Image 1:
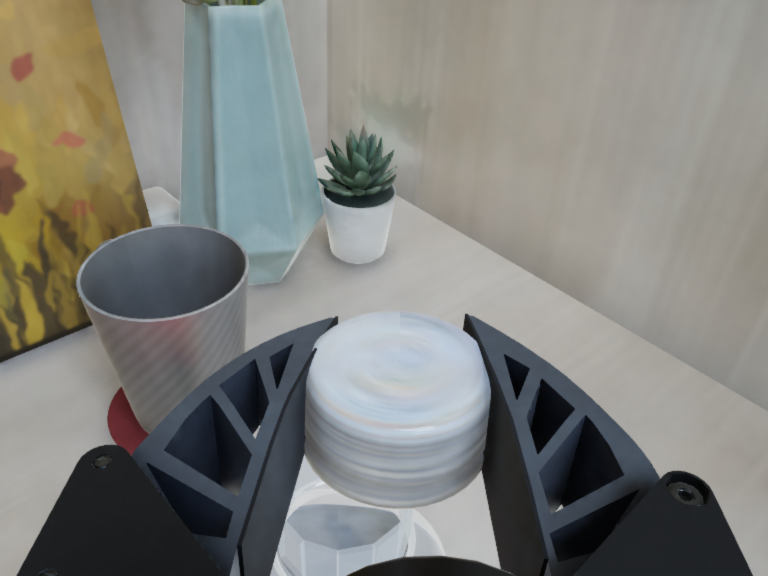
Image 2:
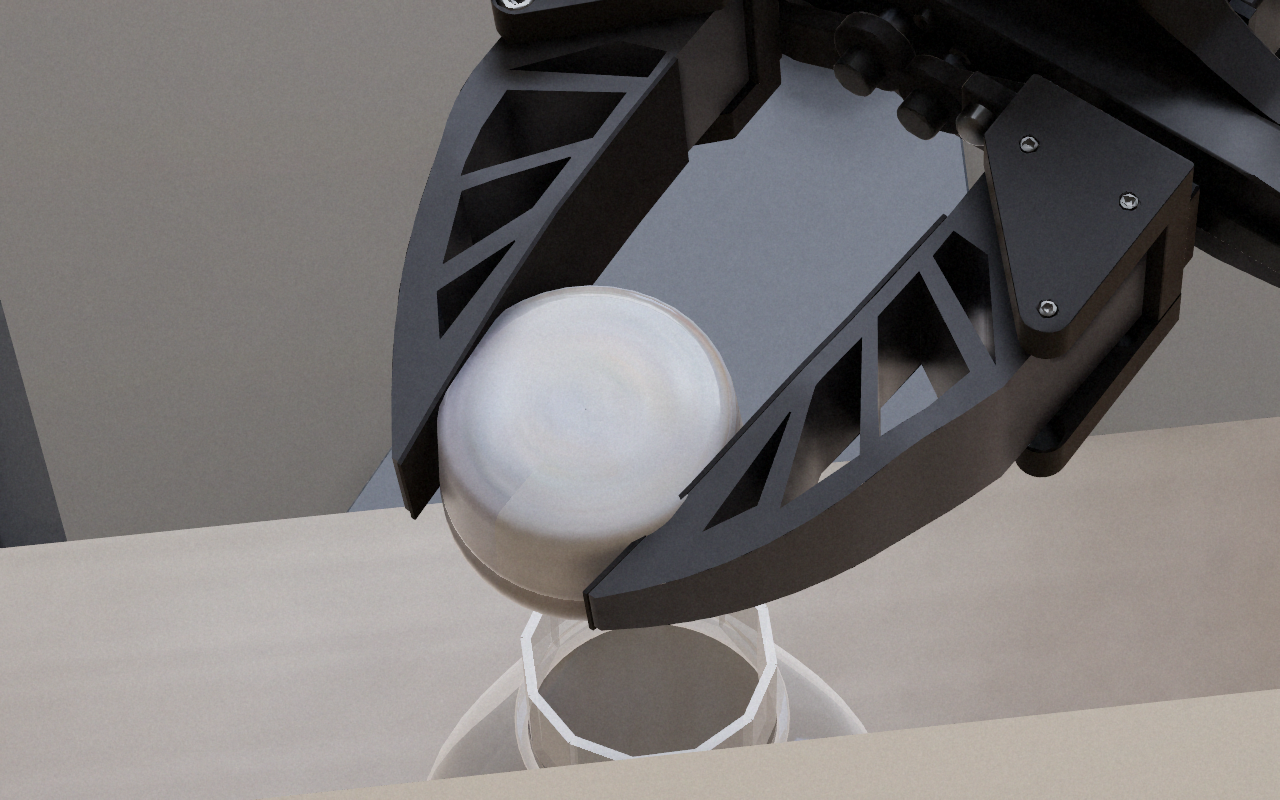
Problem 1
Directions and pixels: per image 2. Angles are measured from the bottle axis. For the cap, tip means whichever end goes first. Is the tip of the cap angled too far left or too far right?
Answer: Too far right
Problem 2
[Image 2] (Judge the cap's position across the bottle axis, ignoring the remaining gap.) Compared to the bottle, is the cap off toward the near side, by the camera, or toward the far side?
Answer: Toward the far side, 10.7 mm.
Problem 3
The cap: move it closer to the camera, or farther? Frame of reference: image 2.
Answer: Closer
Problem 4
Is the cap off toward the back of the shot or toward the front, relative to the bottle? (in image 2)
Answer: Toward the back
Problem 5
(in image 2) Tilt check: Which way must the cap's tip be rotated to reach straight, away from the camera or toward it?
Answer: The tip must be rotated 3° toward the camera.
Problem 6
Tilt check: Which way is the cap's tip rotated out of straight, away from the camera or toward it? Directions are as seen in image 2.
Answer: The tip is rotated 3° away from the camera.
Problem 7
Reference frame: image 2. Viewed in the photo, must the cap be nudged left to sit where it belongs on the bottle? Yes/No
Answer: No
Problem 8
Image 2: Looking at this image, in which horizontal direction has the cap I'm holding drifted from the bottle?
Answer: To the left.
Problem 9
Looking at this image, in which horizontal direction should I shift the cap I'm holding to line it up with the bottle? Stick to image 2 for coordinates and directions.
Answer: To the right.
